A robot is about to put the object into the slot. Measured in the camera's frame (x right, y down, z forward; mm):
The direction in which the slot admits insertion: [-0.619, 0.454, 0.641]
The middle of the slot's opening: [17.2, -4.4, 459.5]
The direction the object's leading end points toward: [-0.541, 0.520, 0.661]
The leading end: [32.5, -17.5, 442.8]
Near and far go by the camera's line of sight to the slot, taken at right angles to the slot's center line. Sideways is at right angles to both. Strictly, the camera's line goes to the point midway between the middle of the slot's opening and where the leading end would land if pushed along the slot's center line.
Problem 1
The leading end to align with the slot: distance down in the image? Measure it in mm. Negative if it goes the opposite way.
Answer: 1.5
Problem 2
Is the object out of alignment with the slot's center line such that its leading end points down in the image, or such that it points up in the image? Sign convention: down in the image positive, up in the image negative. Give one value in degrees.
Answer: 5.7
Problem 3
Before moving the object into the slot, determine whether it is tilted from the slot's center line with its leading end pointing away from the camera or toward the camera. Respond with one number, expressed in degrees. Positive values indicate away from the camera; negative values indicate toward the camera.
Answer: 1.8
